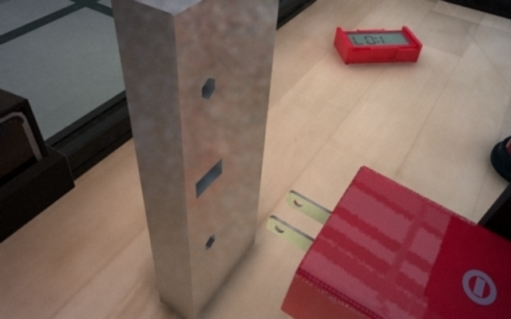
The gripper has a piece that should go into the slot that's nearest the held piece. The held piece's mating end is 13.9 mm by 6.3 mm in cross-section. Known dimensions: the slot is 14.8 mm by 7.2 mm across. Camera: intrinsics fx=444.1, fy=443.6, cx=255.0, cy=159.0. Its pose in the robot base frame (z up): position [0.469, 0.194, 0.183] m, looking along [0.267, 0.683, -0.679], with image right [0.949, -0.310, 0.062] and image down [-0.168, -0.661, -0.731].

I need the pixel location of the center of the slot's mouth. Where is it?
(209, 178)

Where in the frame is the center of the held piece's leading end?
(278, 207)

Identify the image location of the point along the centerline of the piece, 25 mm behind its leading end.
(348, 248)

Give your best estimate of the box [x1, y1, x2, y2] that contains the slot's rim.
[195, 157, 222, 199]

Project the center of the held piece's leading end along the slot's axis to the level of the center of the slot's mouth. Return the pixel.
(214, 177)

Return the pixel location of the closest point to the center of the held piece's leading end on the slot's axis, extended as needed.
(274, 209)

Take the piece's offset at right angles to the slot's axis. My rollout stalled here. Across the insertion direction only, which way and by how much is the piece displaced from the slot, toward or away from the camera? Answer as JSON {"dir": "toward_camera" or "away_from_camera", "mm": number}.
{"dir": "away_from_camera", "mm": 3.6}

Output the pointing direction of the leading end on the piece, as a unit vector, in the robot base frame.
[-0.65, 0.75, 0.11]

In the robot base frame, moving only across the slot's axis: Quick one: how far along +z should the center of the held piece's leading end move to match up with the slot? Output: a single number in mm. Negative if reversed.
2.1

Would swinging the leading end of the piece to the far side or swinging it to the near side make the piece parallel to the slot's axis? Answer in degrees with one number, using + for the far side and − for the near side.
5

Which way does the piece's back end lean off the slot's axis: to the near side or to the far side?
Far side

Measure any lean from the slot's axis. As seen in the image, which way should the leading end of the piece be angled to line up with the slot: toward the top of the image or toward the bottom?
bottom

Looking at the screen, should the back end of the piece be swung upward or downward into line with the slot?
upward
